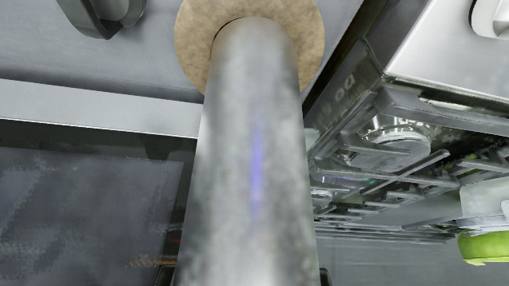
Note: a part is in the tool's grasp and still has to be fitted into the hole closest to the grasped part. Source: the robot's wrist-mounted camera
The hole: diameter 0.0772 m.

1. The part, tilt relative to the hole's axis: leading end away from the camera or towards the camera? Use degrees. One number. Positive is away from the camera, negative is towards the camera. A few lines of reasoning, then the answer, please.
Leading end at (253, 57)
50 mm back along its center line: (252, 101)
If it were straight, that would be at (253, 95)
The difference has a component of 7.4 px away from the camera
At about 0.97 px/mm, that's 7.4 / 0.97 = 7.6 mm
Its tail end leans asin(7.6 / 50) = 9° that way, so its leading end points towards the camera
Answer: -9
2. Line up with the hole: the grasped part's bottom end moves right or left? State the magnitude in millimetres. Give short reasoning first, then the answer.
Leading end at (253, 57), hole at (249, 61)
Gap along the axis ≈ 7.2 mm
Pushed straight in, it lands at (253, 53)
Its miss has a component of 4.0 px right
Scale that way ≈ 1.05 px/mm
Offset = 4.0 / 1.05 = 3.8 mm
Answer: 3.8 mm left
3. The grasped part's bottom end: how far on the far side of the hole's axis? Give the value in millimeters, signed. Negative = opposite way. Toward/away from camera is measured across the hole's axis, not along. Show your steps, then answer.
Leading end at (253, 57), hole at (249, 61)
Gap along the axis ≈ 7.2 mm
Pushed straight in, it lands at (253, 53)
Its miss has a component of 7.8 px towards the camera
Scale that way ≈ 0.98 px/mm
Offset = 7.8 / 0.98 = 8.0 mm
Answer: -8.0
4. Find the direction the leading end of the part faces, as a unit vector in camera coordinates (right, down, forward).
[0.02, -0.90, 0.43]
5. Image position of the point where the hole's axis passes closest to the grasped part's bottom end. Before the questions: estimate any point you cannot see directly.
(249, 65)
